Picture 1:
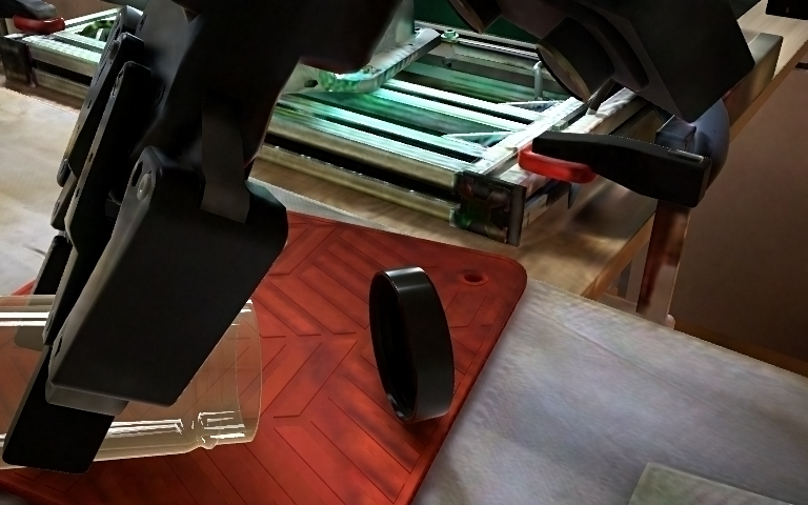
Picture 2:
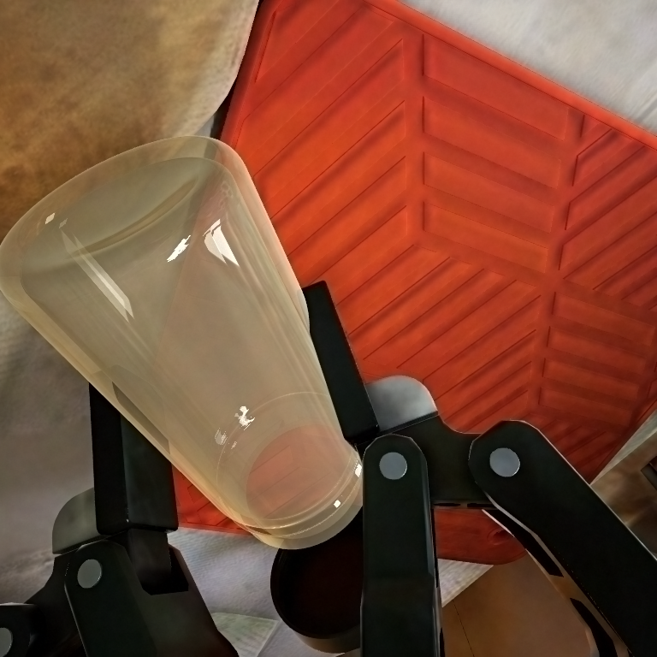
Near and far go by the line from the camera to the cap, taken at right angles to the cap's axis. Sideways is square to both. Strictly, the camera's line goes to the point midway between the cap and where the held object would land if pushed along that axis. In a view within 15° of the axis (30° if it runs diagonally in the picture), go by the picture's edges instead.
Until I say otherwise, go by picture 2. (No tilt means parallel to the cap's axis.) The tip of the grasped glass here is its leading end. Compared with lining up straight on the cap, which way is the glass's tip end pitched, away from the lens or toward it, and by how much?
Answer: Away from the lens, 9°
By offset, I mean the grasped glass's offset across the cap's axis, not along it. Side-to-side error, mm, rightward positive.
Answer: 6.2 mm
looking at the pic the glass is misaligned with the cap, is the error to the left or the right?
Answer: to the right
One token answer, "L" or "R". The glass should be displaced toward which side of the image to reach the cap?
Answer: L
